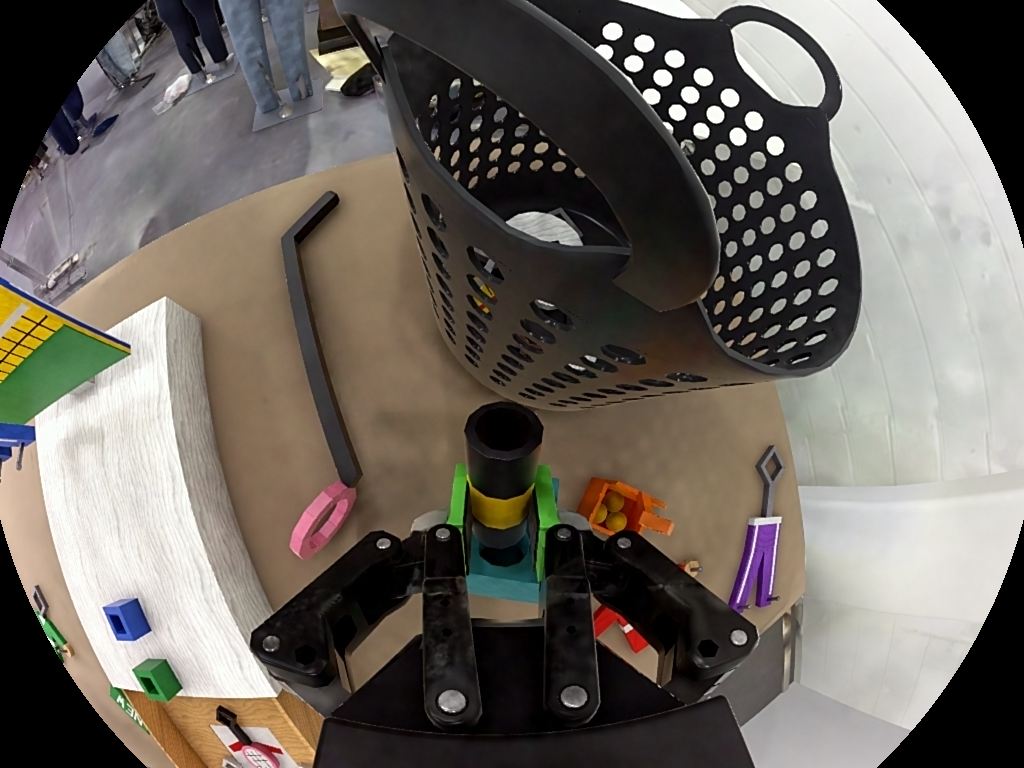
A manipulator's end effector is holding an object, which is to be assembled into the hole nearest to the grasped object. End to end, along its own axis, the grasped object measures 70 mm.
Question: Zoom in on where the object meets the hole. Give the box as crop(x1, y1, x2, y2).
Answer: crop(390, 390, 590, 590)
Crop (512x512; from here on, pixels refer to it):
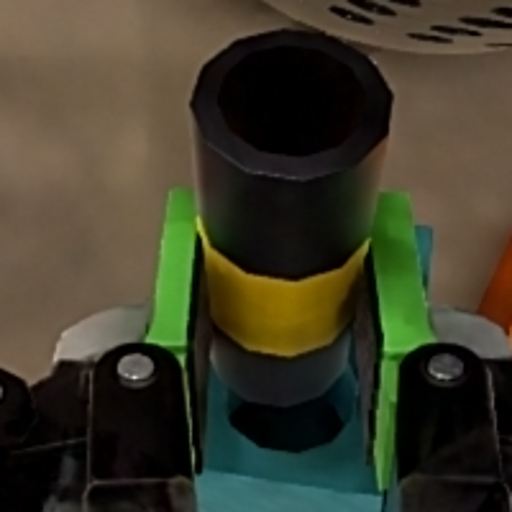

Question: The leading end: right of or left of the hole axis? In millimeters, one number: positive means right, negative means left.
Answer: -2.5

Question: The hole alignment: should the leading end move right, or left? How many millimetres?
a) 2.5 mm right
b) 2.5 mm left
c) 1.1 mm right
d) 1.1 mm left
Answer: a

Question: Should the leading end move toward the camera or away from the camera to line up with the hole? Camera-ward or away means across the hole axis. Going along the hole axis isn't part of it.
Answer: toward

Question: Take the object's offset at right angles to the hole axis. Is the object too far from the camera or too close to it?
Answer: Too far from the camera, by 3.9 mm.
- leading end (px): (278, 344)
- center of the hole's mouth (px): (289, 389)
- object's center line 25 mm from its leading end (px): (282, 277)
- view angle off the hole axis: 25°
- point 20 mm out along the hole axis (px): (292, 344)
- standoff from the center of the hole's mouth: 12.3 mm
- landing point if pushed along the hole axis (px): (277, 371)
